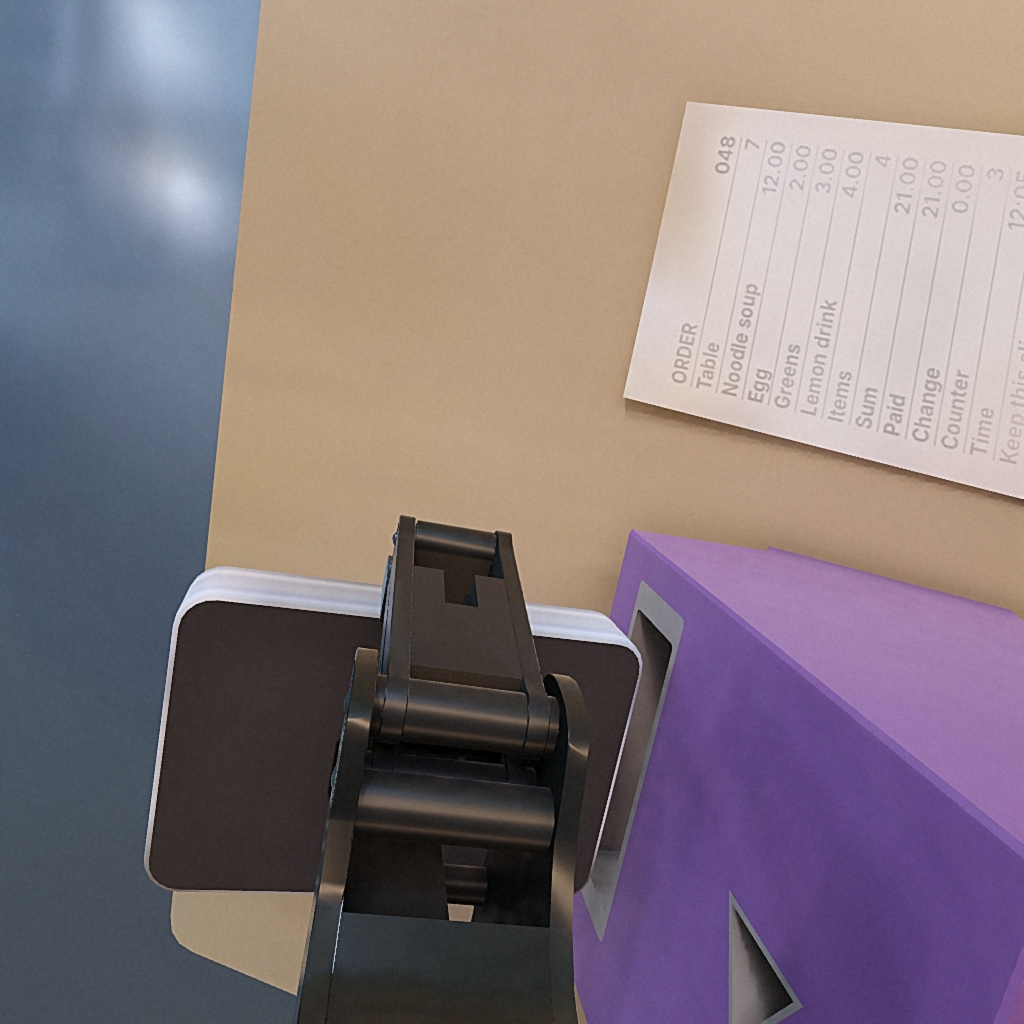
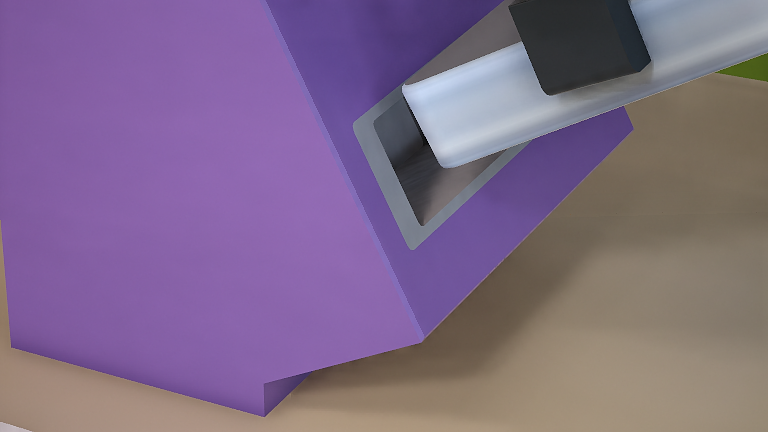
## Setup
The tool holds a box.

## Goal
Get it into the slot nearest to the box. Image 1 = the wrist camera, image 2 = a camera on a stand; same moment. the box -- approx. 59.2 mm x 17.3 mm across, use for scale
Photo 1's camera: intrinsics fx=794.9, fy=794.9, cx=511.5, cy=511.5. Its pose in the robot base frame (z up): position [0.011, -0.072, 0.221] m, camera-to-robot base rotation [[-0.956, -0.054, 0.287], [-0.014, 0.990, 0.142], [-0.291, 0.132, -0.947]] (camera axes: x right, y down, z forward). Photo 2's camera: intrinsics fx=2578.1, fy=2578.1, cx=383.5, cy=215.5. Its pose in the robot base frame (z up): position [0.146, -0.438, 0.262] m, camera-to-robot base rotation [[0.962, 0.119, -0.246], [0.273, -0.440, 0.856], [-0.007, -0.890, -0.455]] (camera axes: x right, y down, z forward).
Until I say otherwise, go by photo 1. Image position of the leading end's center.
[604, 755]

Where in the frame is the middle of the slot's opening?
[621, 756]

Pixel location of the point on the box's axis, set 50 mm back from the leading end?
[372, 738]

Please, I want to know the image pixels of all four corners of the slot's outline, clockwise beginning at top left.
[638, 607], [673, 645], [604, 912], [579, 848]

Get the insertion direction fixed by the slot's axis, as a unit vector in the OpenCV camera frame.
[0.96, 0.15, 0.21]

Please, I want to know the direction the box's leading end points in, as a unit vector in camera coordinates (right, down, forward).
[0.95, 0.15, 0.26]

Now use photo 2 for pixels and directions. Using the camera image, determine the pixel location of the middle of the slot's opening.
[470, 111]

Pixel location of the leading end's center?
[477, 77]

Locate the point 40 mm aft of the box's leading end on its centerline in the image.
[648, 10]

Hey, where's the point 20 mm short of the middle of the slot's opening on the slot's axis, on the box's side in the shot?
[554, 84]

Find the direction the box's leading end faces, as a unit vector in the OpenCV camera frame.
[-0.77, 0.28, 0.58]

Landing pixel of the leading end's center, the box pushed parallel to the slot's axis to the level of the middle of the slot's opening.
[447, 87]

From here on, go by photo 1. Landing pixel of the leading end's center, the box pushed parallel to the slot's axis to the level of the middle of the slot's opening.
[635, 758]

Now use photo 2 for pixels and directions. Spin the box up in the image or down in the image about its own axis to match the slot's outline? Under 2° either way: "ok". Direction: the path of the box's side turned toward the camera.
ok

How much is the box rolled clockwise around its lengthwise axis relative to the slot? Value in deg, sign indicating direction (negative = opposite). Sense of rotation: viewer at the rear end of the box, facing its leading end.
0

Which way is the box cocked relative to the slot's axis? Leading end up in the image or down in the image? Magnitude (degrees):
down, 3°

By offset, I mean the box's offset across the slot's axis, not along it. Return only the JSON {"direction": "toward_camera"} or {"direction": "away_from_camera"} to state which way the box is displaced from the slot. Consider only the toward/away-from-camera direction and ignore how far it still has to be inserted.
{"direction": "toward_camera"}

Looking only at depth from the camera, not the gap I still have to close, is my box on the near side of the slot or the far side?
It's on the near side.

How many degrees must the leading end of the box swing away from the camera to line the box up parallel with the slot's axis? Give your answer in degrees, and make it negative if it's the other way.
-1

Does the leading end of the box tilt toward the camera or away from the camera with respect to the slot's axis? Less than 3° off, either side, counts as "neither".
neither

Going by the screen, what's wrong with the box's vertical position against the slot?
It's high

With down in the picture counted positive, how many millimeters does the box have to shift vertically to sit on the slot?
6.0 mm

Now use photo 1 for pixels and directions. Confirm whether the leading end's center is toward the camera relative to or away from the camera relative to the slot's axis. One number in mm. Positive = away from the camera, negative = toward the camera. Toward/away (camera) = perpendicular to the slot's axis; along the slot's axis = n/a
-7.9

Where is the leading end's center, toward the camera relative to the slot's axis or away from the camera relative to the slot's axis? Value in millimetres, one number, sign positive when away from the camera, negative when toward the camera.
-7.9
